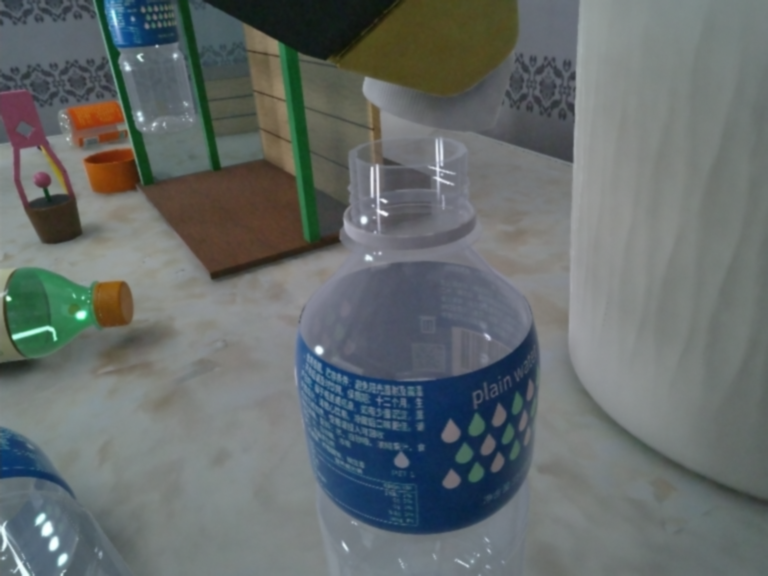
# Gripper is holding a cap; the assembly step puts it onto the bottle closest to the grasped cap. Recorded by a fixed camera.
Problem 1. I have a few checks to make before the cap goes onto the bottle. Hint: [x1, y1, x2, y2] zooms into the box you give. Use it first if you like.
[310, 0, 590, 280]
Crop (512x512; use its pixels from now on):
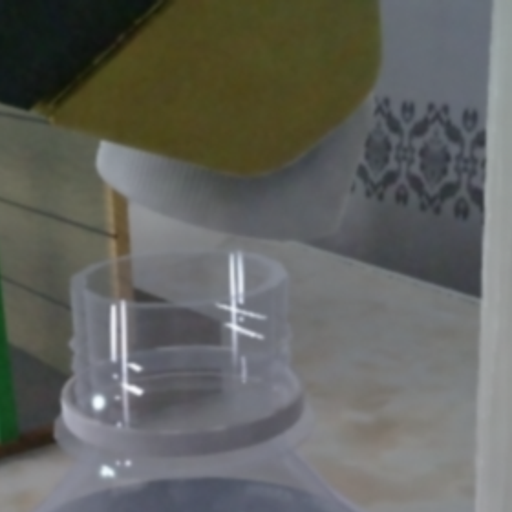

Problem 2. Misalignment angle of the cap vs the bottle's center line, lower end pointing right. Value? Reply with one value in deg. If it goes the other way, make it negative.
-16

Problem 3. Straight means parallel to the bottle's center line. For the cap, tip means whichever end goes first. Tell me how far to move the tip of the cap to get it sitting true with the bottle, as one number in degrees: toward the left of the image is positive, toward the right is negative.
-16°

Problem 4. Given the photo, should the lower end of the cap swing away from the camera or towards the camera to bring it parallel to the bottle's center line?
Towards

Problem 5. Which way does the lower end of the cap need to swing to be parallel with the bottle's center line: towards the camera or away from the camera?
Towards

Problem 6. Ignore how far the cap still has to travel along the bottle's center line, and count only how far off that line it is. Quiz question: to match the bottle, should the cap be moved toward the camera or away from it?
Toward it

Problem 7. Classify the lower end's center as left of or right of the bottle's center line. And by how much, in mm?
5.4 mm right

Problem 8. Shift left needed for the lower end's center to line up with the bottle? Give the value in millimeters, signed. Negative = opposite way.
5.4
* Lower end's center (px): (219,190)
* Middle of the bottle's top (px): (177,275)
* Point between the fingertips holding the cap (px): (297,123)
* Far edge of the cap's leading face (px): (219,156)
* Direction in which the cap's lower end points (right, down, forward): [-0.20, 0.80, 0.56]
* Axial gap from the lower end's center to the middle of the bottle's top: 8.0 mm
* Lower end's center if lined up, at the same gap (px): (174,207)
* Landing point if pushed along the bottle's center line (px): (220,255)
